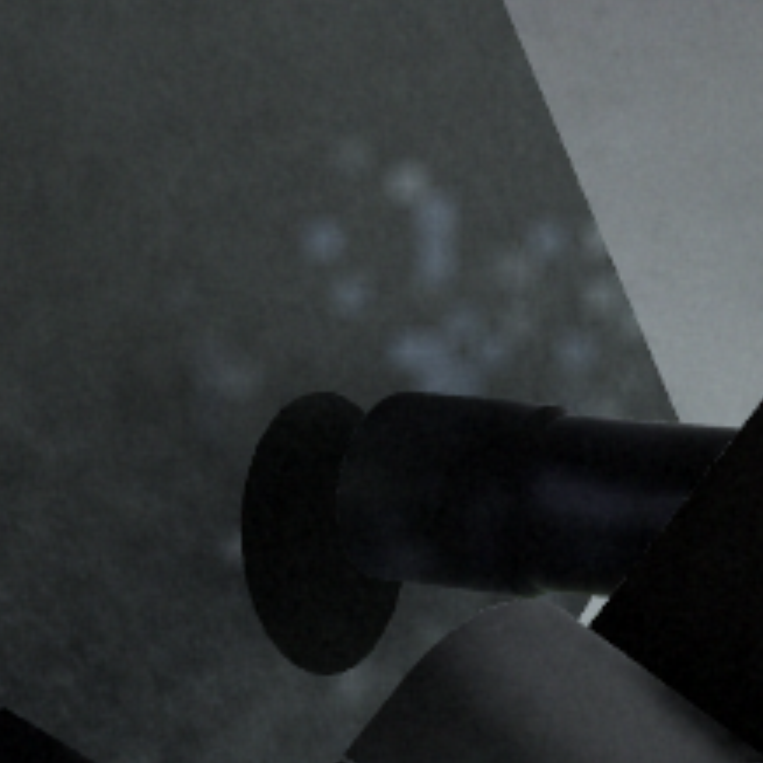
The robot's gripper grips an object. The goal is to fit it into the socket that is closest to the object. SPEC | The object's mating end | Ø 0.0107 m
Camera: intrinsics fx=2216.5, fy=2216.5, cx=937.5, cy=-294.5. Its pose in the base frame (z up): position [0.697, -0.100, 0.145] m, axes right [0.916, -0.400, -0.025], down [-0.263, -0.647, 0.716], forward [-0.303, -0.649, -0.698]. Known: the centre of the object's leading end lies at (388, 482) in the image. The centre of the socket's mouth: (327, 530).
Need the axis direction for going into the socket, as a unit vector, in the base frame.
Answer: [-1.00, 0.00, 0.00]
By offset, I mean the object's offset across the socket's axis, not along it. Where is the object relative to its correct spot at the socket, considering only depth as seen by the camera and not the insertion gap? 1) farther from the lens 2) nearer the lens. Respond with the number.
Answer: 1
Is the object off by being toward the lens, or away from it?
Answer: Away from the lens, 2.3 mm.
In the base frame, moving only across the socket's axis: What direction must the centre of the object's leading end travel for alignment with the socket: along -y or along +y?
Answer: +y
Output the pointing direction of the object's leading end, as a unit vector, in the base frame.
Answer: [-0.97, 0.10, -0.20]
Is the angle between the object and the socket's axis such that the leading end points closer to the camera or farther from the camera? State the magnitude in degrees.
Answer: Farther, 1°
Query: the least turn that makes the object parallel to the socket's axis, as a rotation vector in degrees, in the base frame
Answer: [0, 12, 6]
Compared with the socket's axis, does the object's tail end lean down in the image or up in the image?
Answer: Down
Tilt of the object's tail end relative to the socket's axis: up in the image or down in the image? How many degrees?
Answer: Down, 13°
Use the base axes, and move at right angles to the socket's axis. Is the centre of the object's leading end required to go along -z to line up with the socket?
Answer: No
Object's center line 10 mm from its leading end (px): (530, 497)
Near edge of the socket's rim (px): (240, 547)
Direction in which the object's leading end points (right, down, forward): [-0.93, 0.04, 0.37]
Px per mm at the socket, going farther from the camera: 10.5
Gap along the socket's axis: 2.9 mm
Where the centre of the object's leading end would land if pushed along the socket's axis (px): (348, 490)
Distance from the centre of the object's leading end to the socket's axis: 3.1 mm
